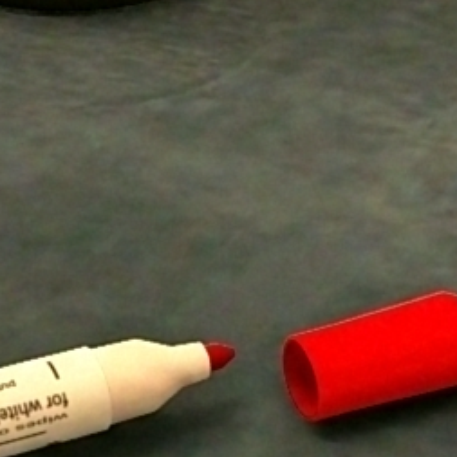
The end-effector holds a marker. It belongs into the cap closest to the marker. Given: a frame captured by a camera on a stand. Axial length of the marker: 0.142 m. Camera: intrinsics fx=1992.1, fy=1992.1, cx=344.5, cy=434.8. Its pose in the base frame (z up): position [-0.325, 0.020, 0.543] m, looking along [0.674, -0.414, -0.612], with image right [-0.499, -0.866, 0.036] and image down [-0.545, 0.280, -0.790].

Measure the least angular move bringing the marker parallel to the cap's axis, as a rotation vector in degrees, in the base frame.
[-1, 0, -1]
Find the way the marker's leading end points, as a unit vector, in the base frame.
[-0.02, -1.00, -0.02]
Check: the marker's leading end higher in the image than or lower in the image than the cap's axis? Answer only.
Higher
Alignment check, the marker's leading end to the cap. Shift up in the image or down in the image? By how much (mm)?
Down, 8 mm
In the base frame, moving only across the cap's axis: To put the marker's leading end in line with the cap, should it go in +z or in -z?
-z
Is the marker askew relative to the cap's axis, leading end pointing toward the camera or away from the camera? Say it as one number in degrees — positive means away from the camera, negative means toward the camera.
1.7
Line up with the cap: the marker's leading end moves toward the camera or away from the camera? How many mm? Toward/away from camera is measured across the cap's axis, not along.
Toward, 6 mm
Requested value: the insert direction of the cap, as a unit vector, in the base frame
[-0.05, -1.00, 0.00]
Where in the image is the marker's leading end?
(233, 352)
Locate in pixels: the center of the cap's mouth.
(300, 379)
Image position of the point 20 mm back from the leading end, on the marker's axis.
(128, 379)
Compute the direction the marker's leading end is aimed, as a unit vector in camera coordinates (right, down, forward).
[0.88, -0.25, 0.41]
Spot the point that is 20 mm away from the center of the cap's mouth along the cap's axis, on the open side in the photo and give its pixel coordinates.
(195, 407)
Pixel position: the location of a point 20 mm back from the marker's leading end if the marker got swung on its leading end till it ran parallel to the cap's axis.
(127, 380)
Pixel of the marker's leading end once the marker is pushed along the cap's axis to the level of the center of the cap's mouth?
(277, 340)
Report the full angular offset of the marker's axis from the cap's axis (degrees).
1.7°
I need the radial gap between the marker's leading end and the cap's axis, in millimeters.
10 mm
